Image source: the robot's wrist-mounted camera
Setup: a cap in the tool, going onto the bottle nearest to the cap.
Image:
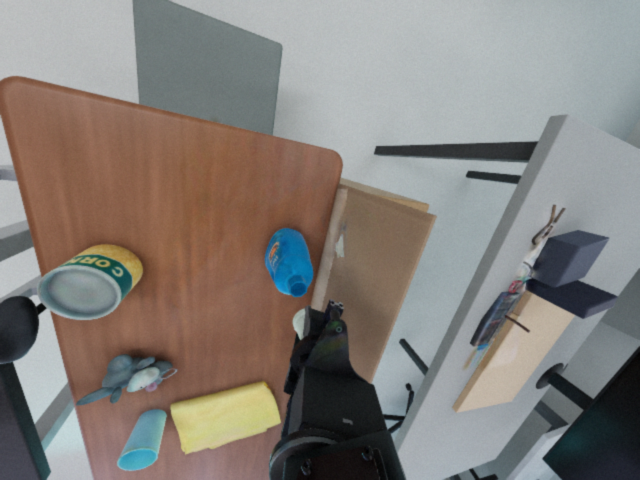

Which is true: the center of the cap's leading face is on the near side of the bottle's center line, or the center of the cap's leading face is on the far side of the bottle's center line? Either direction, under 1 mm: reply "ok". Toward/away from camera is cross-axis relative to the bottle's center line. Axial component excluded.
Far side
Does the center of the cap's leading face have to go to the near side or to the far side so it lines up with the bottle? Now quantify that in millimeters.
13.4 mm to the near side
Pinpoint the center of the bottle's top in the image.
(298, 289)
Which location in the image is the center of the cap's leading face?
(305, 319)
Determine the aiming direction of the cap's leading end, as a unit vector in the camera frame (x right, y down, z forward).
[-0.28, -0.30, 0.91]
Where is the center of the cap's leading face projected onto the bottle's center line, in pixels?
(305, 307)
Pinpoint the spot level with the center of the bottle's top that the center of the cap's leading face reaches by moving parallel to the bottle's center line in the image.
(299, 299)
